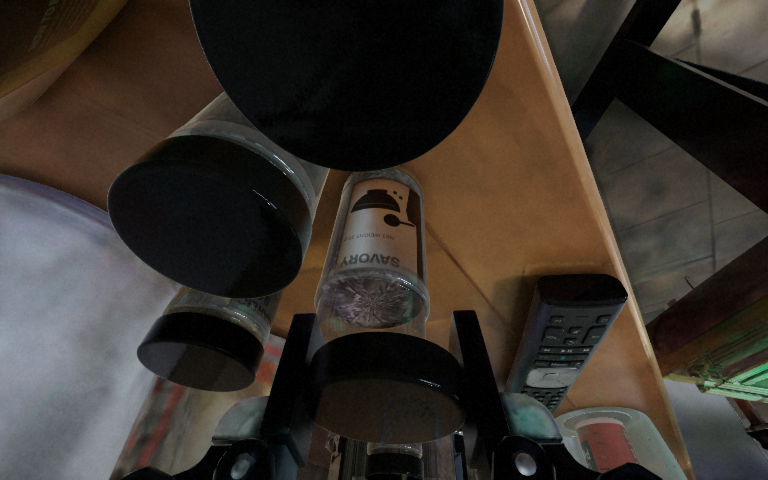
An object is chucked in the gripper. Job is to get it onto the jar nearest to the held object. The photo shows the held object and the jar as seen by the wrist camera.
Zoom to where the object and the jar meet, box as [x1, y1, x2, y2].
[280, 190, 540, 450]
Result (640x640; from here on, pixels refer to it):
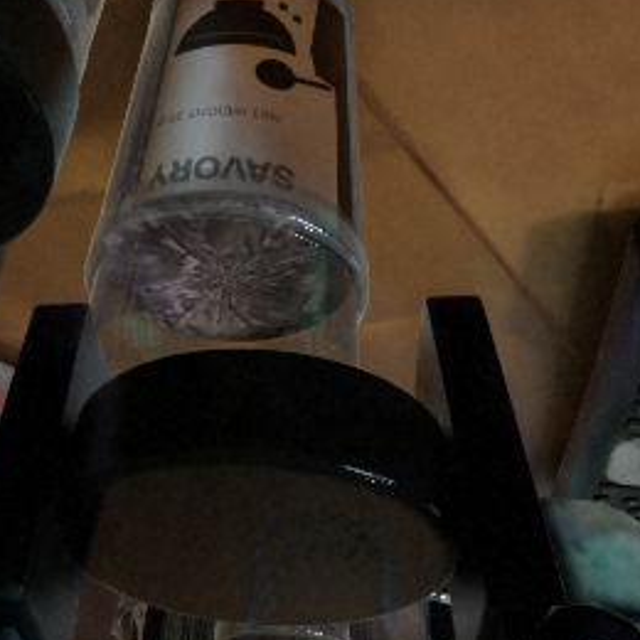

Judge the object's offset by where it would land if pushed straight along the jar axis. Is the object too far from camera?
No

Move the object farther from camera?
Yes

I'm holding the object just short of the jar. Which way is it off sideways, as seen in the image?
Right.

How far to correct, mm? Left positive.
6.4 mm

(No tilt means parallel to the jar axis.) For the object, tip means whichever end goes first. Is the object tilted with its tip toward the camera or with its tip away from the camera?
It's tilted 3° with its tip away from the camera.

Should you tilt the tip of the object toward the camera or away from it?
toward
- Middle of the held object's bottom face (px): (260, 453)
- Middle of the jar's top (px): (225, 302)
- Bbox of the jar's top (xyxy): [83, 209, 367, 375]
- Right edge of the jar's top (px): (368, 313)
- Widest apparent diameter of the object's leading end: 372 px
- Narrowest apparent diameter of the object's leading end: 184 px
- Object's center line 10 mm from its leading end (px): (255, 538)
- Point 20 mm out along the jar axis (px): (212, 429)
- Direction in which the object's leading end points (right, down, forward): [0.07, -0.65, 0.76]
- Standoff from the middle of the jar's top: 26.0 mm
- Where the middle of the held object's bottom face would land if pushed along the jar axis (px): (270, 277)
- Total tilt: 3°
